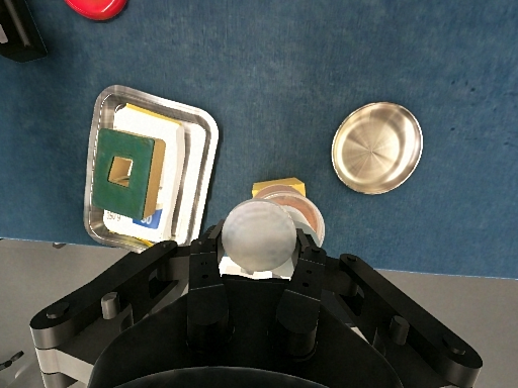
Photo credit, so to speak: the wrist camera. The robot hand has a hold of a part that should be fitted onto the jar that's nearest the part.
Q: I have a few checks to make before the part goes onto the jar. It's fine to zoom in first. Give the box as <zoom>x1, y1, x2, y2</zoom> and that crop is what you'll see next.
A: <zoom>180, 110, 400, 330</zoom>
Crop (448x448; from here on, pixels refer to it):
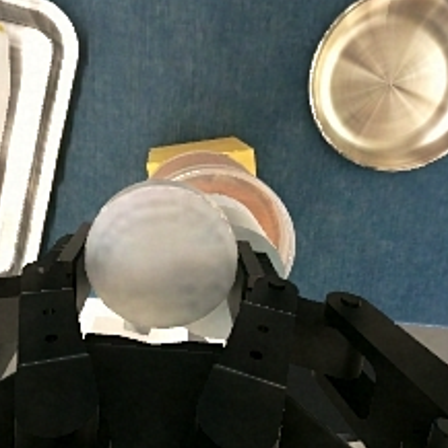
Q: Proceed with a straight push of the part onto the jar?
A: Not yet. Move the part 20.1 mm right and 20.2 mm away from the camera. Then guide it straight on.
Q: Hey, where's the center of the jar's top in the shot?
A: (223, 284)
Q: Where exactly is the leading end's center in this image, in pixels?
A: (161, 248)
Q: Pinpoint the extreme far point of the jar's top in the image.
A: (231, 339)
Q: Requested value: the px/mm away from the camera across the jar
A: 2.4
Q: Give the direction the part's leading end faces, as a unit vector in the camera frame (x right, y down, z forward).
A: [0.03, -0.20, 0.98]
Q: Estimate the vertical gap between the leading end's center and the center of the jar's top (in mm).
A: 4.4 mm
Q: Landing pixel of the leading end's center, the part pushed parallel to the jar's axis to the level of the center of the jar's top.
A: (161, 243)
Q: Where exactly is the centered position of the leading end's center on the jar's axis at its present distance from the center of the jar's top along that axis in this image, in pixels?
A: (224, 289)
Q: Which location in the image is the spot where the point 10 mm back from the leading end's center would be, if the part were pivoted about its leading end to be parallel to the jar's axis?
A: (161, 260)
